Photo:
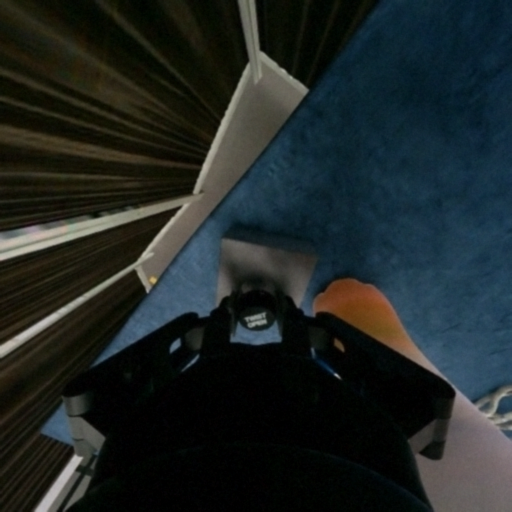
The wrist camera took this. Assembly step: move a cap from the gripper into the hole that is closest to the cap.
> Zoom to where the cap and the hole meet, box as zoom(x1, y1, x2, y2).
zoom(210, 250, 310, 350)
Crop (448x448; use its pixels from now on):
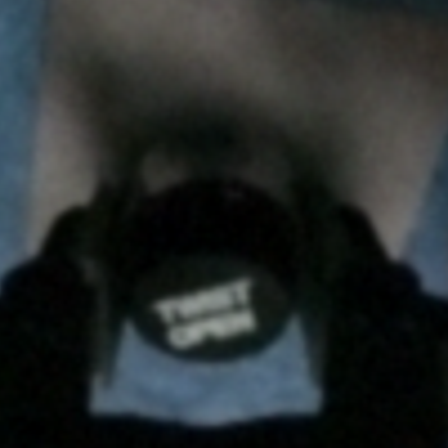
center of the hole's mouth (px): [216, 199]
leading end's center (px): [212, 240]
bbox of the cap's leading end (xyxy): [129, 178, 295, 296]
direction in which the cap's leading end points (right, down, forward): [0.01, -0.51, 0.86]
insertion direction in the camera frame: [0.09, -0.43, 0.90]
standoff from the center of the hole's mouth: 13 mm
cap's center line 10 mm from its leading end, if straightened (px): [208, 277]
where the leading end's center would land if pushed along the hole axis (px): [217, 199]

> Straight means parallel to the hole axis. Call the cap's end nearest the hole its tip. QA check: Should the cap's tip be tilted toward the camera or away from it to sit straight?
The tip should be tilted 5° away from the camera.

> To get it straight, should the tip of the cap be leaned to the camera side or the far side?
Lean it 5° to the far side.

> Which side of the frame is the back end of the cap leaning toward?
Right

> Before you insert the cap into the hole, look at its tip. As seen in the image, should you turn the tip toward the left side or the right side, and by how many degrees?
The right side, 5 degrees
